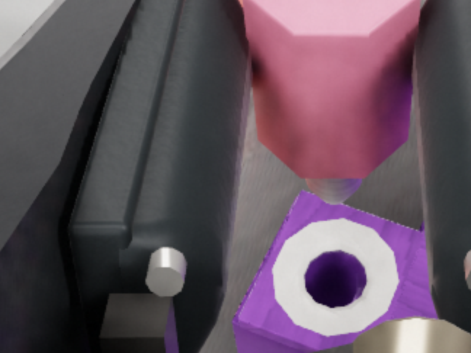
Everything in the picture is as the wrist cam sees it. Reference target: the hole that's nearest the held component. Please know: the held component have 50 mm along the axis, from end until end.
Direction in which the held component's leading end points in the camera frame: [-0.03, 0.63, 0.78]
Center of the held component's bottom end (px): (334, 192)
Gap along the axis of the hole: 18.4 mm
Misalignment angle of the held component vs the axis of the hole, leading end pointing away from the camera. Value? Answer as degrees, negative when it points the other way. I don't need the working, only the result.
1
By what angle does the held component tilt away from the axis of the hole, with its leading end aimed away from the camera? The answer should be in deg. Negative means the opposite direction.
1
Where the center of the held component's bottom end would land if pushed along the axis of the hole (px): (335, 251)
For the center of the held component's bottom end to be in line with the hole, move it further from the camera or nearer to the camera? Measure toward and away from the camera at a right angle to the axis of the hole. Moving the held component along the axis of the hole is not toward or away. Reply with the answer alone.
Nearer
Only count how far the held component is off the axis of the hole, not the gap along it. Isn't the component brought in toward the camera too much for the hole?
No
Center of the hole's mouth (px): (335, 275)
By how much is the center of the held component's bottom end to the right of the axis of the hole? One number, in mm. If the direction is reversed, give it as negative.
0.0
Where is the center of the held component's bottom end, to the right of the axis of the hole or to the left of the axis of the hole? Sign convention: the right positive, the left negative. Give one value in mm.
0.0
